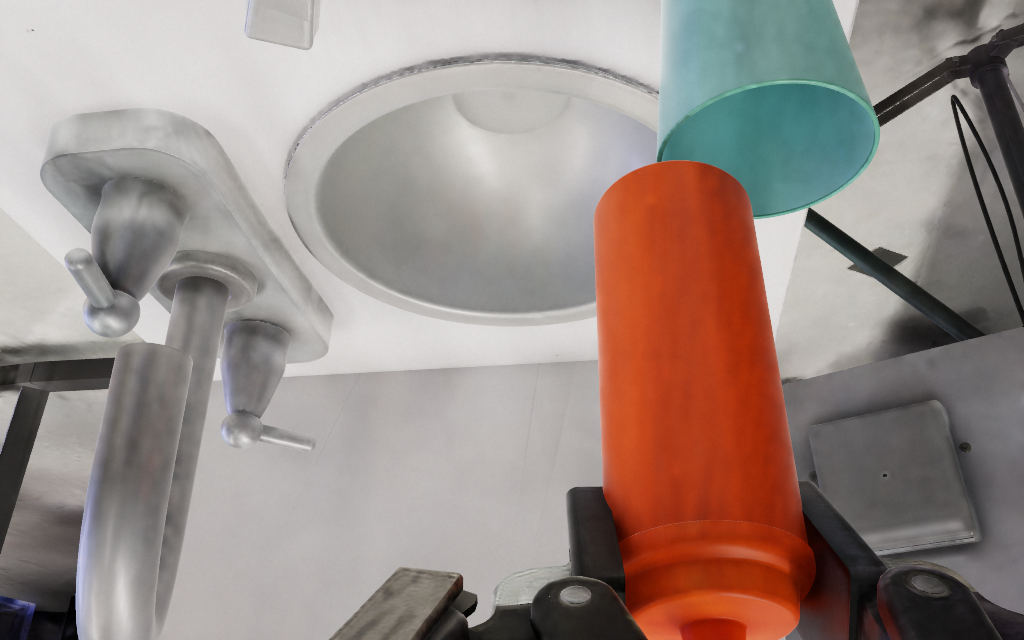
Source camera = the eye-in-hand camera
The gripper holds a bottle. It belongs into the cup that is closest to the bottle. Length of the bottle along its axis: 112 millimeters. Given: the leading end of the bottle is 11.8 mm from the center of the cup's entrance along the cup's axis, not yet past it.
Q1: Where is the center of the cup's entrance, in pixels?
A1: (765, 157)
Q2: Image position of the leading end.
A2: (671, 216)
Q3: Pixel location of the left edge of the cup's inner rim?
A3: (661, 174)
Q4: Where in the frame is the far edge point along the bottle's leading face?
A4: (680, 266)
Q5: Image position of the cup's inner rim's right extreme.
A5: (875, 140)
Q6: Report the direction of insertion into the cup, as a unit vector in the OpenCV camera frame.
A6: [0.01, -0.88, 0.48]
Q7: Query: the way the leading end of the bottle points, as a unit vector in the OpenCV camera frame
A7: [0.04, -0.78, 0.62]
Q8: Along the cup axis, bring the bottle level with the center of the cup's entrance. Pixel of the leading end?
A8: (667, 174)
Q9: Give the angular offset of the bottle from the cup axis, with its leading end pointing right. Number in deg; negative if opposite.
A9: -1
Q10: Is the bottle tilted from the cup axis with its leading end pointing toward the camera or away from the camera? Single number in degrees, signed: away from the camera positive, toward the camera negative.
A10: 10
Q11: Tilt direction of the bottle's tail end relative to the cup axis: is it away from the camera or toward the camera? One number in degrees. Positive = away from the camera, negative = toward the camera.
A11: -10
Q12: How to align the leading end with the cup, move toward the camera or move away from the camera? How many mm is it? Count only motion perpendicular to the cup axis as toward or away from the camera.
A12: 0.5 mm toward
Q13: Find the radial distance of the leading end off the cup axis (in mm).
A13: 22.0
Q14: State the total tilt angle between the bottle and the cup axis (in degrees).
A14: 10
